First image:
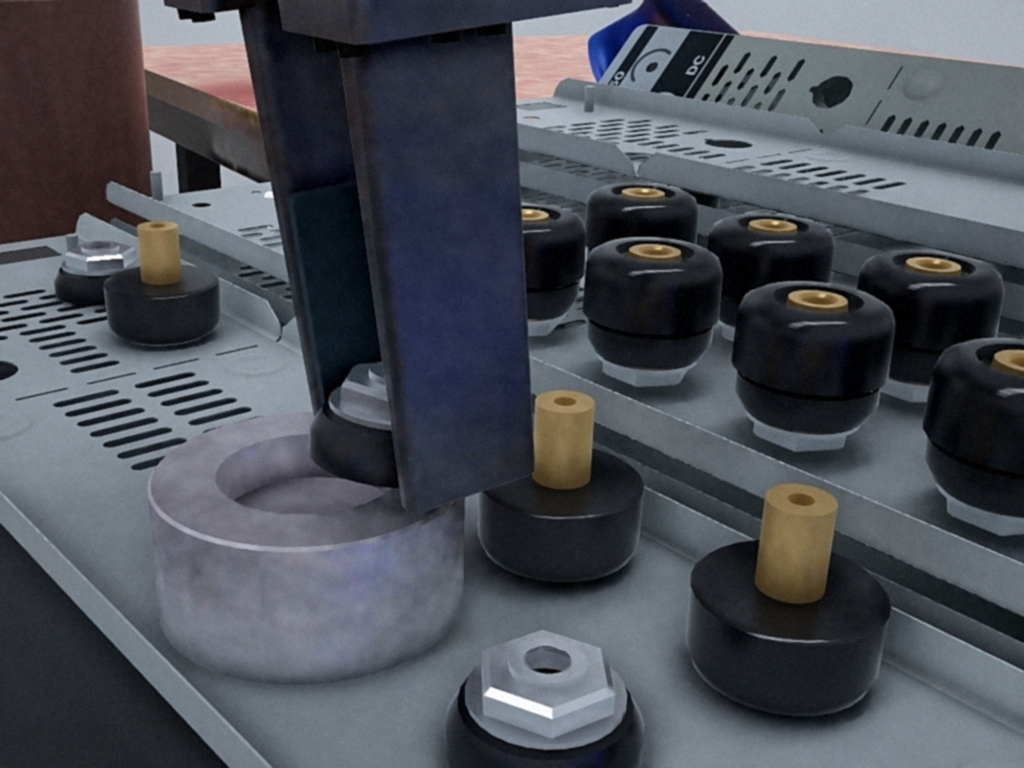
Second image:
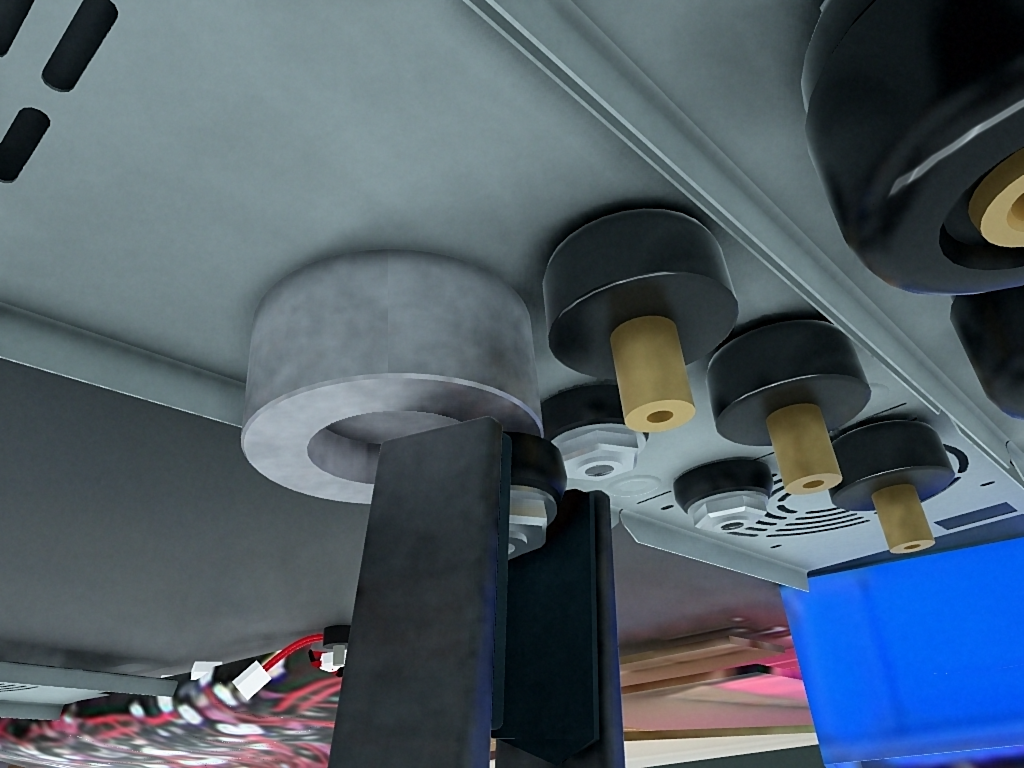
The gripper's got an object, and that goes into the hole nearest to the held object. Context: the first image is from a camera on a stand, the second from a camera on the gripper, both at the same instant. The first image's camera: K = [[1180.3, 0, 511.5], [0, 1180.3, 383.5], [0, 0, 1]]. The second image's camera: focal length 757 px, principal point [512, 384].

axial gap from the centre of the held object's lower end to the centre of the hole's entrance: 4.9 mm
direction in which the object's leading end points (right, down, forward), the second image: [-0.15, -0.82, 0.55]
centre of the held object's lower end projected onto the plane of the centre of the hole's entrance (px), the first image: [396, 480]

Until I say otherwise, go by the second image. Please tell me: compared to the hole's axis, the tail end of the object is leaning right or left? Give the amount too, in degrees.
right, 4°
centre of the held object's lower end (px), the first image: [396, 454]
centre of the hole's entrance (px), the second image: [396, 451]
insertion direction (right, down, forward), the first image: [-0.03, 0.93, 0.37]
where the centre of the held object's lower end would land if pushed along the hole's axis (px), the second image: [481, 449]
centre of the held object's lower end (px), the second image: [483, 473]
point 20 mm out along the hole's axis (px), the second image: [398, 558]
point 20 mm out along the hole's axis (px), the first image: [305, 364]
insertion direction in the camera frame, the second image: [-0.08, -0.87, 0.49]

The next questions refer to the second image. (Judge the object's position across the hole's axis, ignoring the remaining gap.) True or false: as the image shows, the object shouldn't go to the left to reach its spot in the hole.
False

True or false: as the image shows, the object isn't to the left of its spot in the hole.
True
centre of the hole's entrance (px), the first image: [309, 471]

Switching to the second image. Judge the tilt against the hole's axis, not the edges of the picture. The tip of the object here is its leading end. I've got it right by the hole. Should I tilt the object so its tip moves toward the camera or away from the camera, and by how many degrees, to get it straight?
Tip toward the camera, 5°

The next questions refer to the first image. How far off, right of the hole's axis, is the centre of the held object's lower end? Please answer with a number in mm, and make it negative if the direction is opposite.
+14.9

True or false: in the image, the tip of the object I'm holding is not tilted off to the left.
False

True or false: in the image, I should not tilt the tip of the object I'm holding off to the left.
True

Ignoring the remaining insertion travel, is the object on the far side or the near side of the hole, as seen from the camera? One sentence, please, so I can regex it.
It is on the near side.

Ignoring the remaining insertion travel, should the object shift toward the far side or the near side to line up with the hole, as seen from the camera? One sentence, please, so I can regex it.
It should shift toward the far side.
